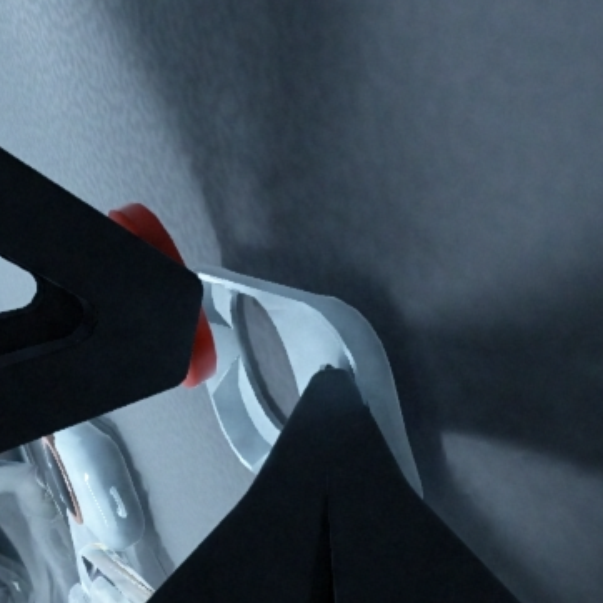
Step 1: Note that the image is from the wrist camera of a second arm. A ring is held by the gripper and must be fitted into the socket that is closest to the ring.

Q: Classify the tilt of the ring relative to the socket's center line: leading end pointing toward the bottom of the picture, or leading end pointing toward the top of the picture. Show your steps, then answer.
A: Leading end at (172, 289)
10 mm back along its center line: (109, 320)
If it were straight, that would be at (108, 316)
The difference has a component of 3.9 px toward the bottom of the picture
At about 7.07 px/mm, that's 3.9 / 7.07 = 0.6 mm
Its back end leans asin(0.6 / 10) = 3° that way, so its leading end points toward the top of the picture
Answer: up

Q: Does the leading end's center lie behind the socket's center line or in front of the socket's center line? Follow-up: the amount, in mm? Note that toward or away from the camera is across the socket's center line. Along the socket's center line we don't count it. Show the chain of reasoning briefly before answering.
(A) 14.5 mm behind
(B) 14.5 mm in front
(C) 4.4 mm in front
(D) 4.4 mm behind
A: Leading end at (172, 289), socket at (277, 398)
Gap along the axis ≈ 6.1 mm
Pushed straight in, it lands at (209, 274)
Its miss has a component of 10.5 px away from the viewer
Scale that way ≈ 2.41 px/mm
Offset = 10.5 / 2.41 = 4.4 mm
Answer: D

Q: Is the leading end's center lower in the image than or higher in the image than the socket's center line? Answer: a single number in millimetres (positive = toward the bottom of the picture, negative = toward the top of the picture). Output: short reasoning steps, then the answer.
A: Leading end at (172, 289), socket at (277, 398)
Gap along the axis ≈ 6.1 mm
Pushed straight in, it lands at (209, 274)
Its miss has a component of 141.4 px toward the top of the picture
Scale that way ≈ 6.82 px/mm
Offset = 141.4 / 6.82 = 20.7 mm
Answer: -20.7

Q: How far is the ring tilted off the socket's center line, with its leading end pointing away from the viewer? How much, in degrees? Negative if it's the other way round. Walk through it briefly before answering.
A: Leading end at (172, 289)
10 mm back along its center line: (109, 320)
If it were straight, that would be at (108, 316)
The difference has a component of 0.7 px away from the viewer
At about 1.79 px/mm, that's 0.7 / 1.79 = 0.4 mm
Its back end leans asin(0.4 / 10) = 2° that way, so its leading end points toward the viewer
Answer: -2

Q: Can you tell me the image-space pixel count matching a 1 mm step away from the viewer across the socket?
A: 2.5

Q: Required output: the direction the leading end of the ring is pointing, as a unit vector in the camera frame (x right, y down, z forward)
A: [0.78, -0.38, 0.50]

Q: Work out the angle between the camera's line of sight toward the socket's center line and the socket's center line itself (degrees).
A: 69°

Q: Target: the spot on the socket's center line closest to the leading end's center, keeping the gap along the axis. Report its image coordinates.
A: (240, 418)
